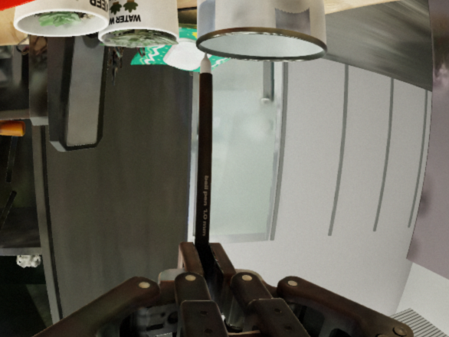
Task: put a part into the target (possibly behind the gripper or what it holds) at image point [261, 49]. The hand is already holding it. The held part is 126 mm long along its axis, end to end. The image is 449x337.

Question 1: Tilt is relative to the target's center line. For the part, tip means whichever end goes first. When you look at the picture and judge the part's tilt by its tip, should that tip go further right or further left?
The tip should go further right.

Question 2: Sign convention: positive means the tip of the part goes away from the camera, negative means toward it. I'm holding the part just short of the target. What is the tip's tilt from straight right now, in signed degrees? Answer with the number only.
16

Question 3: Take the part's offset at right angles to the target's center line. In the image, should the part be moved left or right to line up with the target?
Right

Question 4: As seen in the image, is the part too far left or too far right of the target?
Too far left

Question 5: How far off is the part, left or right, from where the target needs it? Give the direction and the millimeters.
31 mm left
